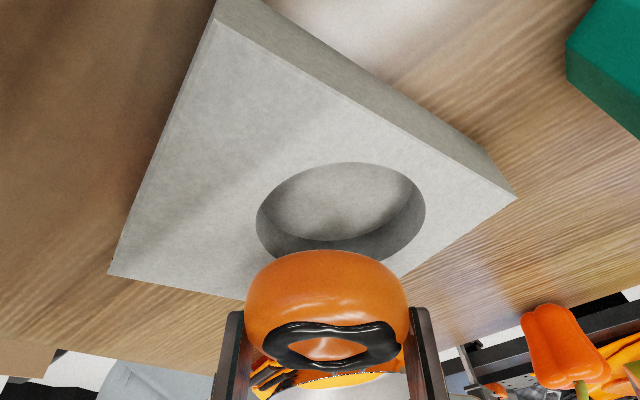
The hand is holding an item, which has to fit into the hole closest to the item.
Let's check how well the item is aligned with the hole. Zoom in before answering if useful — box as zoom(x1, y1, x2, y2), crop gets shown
zoom(140, 20, 520, 400)
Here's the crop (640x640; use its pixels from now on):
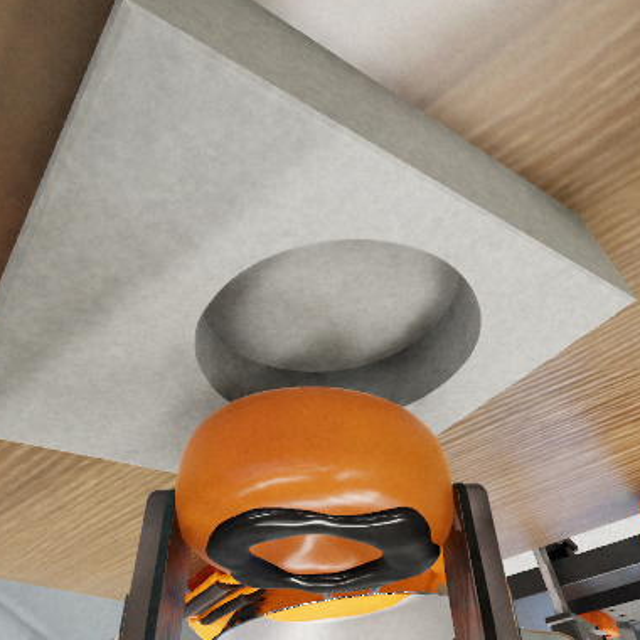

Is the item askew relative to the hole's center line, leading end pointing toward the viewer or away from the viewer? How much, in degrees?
1° toward

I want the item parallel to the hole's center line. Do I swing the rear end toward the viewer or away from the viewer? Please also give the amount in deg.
1° toward

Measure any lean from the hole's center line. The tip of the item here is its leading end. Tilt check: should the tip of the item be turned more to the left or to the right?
left

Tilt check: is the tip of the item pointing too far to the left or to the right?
right

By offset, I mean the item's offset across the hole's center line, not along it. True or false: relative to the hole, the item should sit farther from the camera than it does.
False
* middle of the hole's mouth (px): [340, 347]
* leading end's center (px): [313, 445]
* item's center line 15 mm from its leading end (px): [314, 508]
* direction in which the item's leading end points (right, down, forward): [-0.01, -0.75, 0.66]
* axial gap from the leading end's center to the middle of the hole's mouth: 9 mm
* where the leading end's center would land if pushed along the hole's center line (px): [309, 411]
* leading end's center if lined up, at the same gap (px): [347, 383]
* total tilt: 6°
